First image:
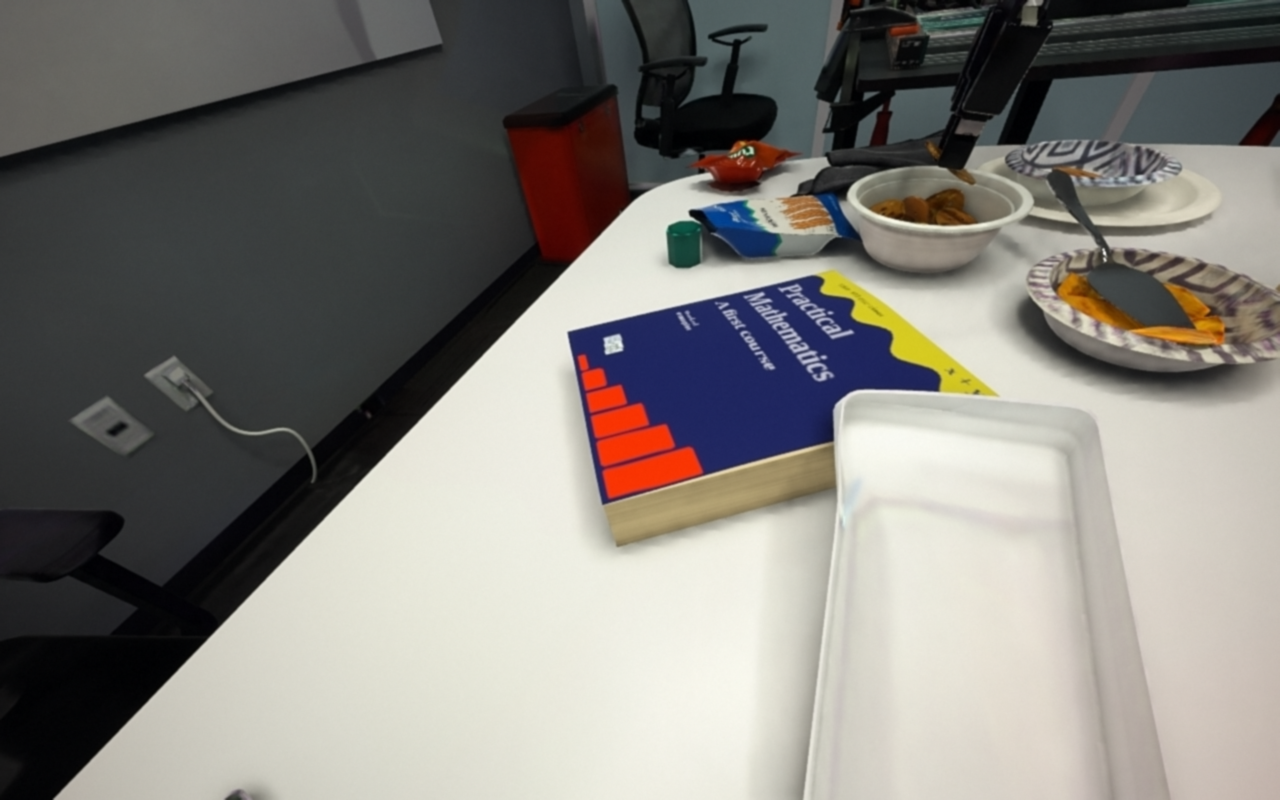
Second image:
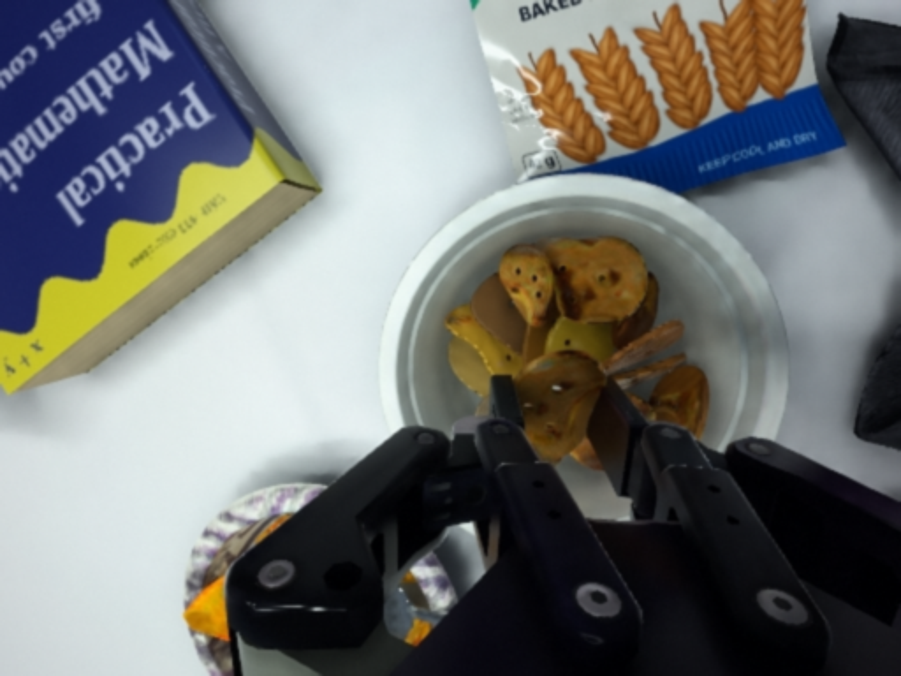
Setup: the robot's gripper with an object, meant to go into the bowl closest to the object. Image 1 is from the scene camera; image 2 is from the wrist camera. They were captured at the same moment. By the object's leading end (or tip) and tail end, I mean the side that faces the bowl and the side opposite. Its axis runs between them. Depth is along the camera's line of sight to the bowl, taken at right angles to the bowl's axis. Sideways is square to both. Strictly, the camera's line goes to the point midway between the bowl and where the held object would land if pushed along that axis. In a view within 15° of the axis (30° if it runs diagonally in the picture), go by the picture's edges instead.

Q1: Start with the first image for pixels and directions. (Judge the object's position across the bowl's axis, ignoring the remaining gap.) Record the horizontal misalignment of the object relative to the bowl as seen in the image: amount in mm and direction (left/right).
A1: 3.2 mm right
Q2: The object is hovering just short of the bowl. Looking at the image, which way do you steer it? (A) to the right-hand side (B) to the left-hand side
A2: B
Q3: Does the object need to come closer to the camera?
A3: No.
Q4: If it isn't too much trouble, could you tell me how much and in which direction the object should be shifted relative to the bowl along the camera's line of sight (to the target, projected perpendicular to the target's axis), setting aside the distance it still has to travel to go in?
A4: 9.6 mm away from the camera
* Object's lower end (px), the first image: (948, 165)
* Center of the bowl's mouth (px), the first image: (934, 193)
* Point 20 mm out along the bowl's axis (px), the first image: (941, 171)
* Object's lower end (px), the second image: (547, 405)
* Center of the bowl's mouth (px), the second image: (571, 381)
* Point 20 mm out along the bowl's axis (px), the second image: (575, 395)
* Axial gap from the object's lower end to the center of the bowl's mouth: 28.6 mm
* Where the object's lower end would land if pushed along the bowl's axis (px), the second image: (544, 384)
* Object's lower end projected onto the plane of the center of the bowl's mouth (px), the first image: (937, 197)
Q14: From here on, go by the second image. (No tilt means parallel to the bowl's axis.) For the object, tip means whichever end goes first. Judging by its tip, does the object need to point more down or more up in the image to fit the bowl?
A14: down
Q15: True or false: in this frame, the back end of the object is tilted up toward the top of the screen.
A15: False
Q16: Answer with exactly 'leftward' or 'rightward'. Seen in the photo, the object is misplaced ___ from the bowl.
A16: leftward
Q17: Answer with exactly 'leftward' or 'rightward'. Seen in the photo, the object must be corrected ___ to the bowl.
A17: rightward
